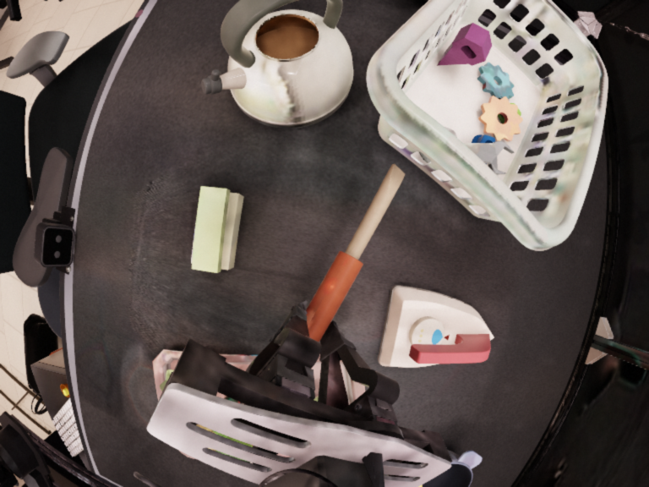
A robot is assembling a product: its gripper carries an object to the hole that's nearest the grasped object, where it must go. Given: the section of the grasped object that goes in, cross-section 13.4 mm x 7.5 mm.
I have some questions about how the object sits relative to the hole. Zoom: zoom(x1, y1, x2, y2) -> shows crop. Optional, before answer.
zoom(270, 0, 570, 300)
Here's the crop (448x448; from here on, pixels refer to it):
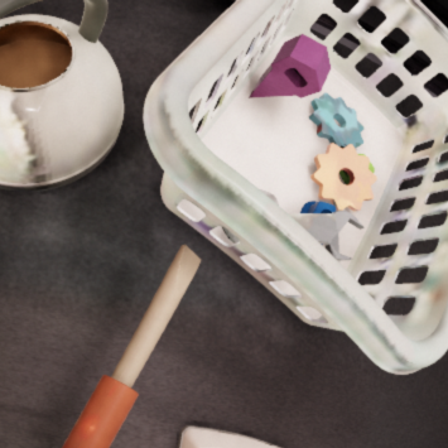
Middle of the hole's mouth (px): (295, 77)
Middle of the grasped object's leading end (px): (192, 251)
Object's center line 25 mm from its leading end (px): (171, 291)
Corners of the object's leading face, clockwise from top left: (181, 244), (185, 243), (202, 259), (197, 259)
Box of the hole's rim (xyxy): [284, 68, 307, 87]
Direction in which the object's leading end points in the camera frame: [0.49, -0.87, 0.08]
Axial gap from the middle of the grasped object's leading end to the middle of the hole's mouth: 156.7 mm
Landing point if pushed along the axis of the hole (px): (292, 71)
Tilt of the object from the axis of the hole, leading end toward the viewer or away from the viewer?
Away
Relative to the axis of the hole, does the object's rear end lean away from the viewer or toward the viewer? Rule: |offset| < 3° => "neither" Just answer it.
Toward
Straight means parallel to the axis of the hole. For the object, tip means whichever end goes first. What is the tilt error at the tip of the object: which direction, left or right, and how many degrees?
Left, 2°
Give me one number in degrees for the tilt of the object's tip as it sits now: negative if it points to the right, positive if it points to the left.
+2°
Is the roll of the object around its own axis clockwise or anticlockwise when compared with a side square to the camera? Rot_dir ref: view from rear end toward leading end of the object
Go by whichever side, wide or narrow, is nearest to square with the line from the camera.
Clockwise
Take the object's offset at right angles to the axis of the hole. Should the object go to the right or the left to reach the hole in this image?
The right
